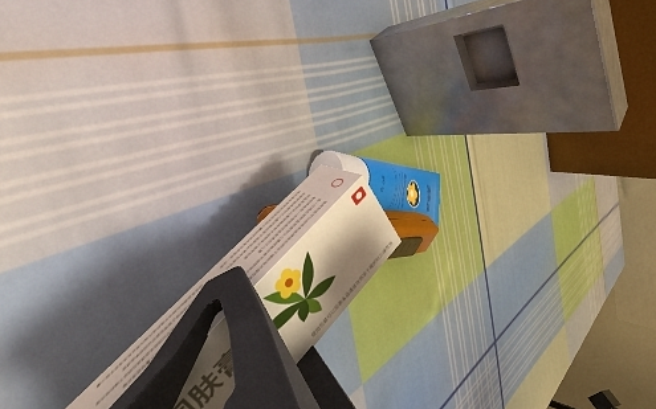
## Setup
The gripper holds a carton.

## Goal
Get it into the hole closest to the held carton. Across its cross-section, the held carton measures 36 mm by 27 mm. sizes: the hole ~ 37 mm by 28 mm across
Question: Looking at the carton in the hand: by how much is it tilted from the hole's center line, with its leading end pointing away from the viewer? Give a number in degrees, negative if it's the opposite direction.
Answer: -12
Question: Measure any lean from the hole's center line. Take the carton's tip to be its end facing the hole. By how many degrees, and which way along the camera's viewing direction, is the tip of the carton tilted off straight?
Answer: 12° toward the camera
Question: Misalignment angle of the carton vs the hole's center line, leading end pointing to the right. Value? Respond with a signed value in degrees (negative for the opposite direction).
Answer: 1
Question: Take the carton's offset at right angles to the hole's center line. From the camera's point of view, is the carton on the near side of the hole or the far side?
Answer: The far side.
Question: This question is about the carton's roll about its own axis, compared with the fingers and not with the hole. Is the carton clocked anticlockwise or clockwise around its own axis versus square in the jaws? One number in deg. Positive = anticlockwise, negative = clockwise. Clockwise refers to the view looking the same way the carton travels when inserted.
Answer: 1
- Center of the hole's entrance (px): [485, 60]
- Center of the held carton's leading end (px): [360, 201]
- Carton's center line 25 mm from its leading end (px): [319, 245]
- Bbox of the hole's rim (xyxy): [453, 24, 520, 91]
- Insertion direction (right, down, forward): [0.66, -0.53, 0.54]
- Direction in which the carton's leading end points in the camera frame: [0.70, -0.61, 0.36]
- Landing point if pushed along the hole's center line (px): [480, 67]
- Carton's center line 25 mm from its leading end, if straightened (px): [323, 242]
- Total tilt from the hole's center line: 12°
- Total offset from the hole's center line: 6 mm
